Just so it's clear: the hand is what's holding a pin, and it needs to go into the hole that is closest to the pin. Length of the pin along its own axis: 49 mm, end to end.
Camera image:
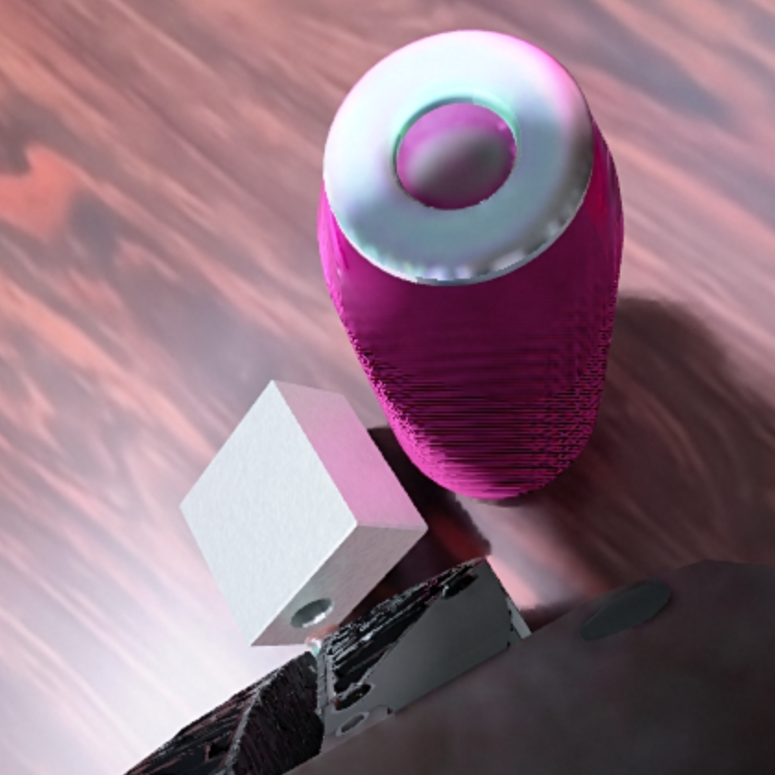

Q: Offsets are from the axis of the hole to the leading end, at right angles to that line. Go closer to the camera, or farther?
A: Closer.
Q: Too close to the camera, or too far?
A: Too far.
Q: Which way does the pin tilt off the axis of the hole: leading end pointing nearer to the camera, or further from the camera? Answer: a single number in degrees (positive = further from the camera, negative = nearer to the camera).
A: -12
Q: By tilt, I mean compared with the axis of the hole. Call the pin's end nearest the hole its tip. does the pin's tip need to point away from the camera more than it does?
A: yes
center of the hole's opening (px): (312, 613)
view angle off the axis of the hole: 65°
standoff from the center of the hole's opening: 2.9 mm
